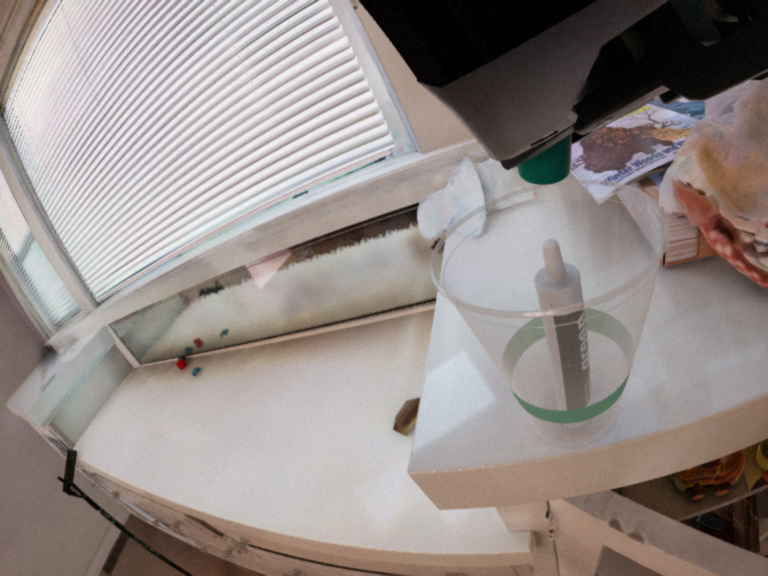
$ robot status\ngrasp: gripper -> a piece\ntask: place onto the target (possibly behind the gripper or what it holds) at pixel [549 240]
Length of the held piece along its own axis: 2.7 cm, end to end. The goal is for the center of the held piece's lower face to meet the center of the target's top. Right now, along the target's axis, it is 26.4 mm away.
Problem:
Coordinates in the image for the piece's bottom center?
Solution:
x=544, y=170

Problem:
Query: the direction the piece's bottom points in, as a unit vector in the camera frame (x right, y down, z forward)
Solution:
[0.28, 0.67, 0.68]

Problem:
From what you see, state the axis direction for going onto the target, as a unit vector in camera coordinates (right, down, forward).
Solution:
[0.41, 0.78, 0.46]

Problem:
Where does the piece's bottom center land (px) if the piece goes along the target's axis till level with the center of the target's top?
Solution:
x=561, y=242

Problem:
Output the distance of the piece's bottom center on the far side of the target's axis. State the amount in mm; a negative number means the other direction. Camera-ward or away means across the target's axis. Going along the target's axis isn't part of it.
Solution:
-3.5

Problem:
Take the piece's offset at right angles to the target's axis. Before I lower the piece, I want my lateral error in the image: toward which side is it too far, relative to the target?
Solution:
The right.

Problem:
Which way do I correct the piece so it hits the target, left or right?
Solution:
left

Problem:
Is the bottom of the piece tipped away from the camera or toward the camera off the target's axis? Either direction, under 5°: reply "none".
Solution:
away

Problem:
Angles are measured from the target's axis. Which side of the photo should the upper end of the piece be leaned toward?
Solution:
The left.
